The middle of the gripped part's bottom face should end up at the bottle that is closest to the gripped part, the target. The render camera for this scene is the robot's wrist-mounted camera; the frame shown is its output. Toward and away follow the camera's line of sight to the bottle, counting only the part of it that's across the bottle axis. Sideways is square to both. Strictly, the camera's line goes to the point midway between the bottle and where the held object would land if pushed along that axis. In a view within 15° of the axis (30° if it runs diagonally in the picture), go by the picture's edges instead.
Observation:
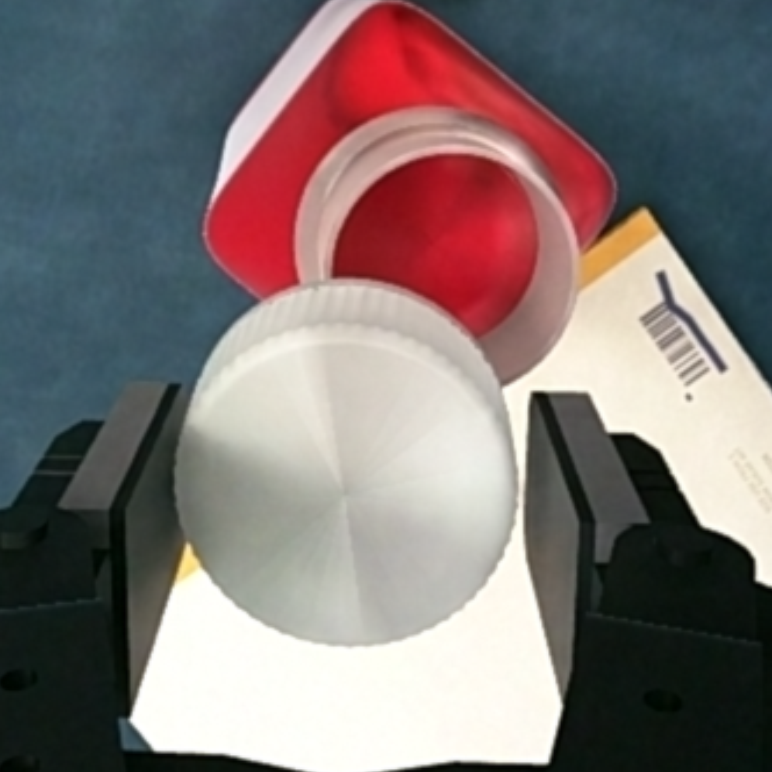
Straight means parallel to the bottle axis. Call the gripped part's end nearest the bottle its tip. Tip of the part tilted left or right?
Right
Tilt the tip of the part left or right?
Left
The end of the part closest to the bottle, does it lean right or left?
It leans right.
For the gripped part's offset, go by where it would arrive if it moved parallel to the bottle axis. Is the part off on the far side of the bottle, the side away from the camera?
Yes
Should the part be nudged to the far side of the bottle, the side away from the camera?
No
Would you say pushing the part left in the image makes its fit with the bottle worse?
Yes
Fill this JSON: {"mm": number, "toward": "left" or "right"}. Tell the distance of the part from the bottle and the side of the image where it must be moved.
{"mm": 20, "toward": "right"}
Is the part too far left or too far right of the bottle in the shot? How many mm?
Left, 20 mm
